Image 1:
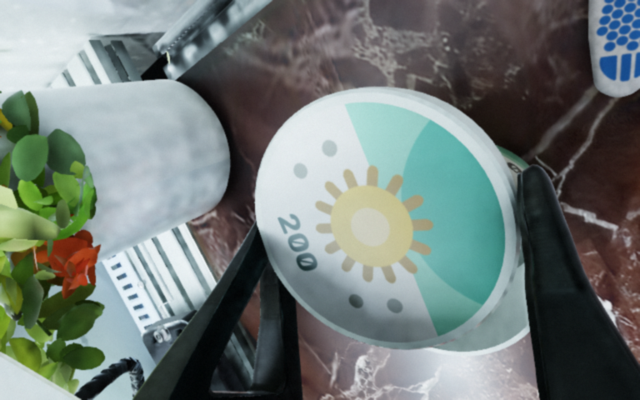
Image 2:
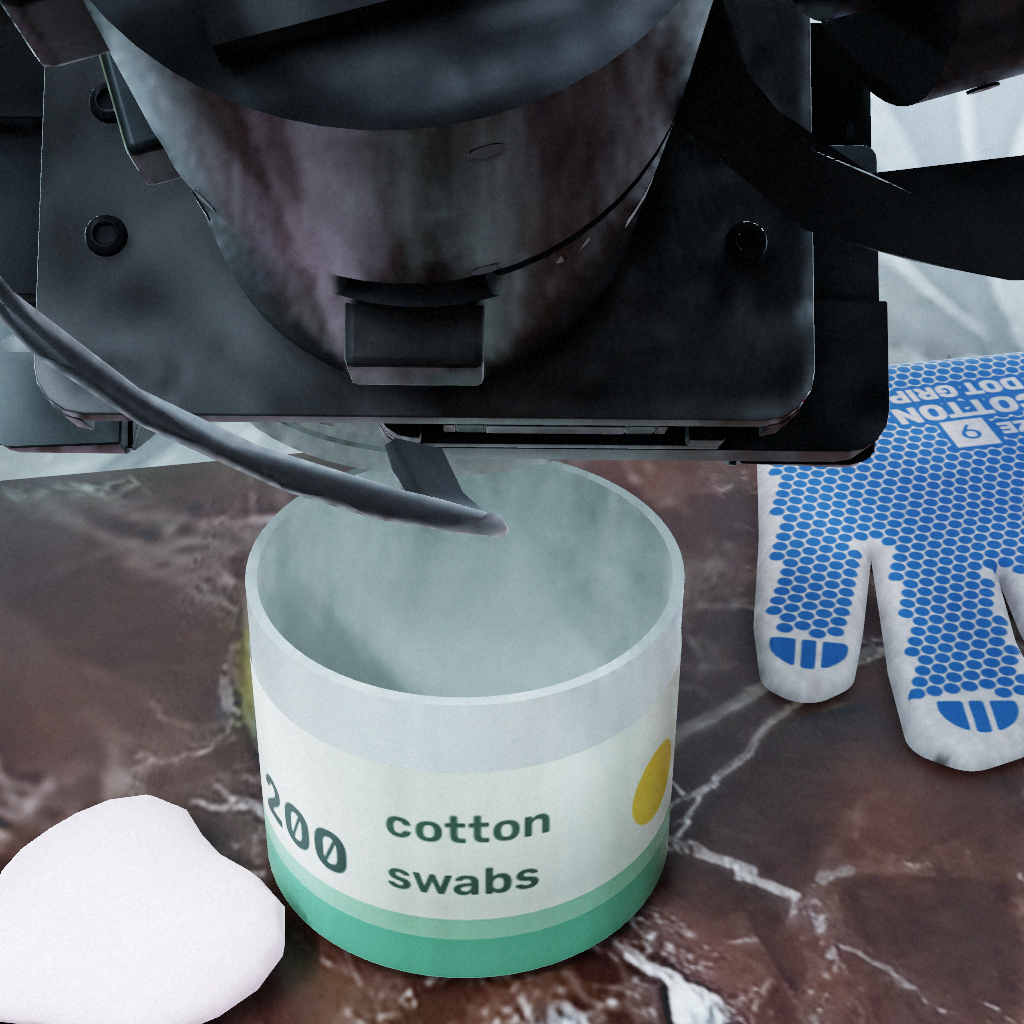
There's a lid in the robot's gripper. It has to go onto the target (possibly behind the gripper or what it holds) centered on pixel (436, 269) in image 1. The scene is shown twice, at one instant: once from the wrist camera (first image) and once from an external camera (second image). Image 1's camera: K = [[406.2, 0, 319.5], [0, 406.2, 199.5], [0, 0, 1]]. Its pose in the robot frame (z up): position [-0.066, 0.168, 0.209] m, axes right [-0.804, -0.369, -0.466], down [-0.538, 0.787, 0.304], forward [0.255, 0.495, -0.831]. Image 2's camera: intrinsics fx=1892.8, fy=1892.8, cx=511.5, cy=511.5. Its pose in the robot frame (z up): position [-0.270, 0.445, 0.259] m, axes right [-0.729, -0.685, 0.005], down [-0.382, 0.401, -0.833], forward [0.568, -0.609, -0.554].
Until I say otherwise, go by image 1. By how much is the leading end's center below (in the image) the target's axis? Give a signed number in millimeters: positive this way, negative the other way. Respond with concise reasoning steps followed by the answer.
Leading end at (383, 214), target at (436, 269)
Gap along the axis ≈ 24.4 mm
Pushed straight on, it lands at (404, 193)
Its miss has a component of 68.7 px up in the image
Scale that way ≈ 2.39 px/mm
Offset = 68.7 / 2.39 = 28.7 mm
So: -28.7
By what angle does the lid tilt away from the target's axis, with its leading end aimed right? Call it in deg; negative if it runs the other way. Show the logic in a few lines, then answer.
Leading end at (383, 214)
10 mm back along its center line: (372, 225)
If it were straight, that would be at (372, 225)
The difference has a component of 0.4 px right
At about 3.11 px/mm, that's 0.4 / 3.11 = 0.1 mm
Its tail end leans asin(0.1 / 10) = 1° that way, so its leading end points left
So: -1
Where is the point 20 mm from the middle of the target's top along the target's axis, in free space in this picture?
(423, 294)
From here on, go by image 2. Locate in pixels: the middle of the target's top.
(465, 565)
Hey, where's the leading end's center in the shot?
(441, 357)
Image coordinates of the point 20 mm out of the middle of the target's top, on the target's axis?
(464, 470)
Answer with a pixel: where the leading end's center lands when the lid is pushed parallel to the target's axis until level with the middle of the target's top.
(443, 469)
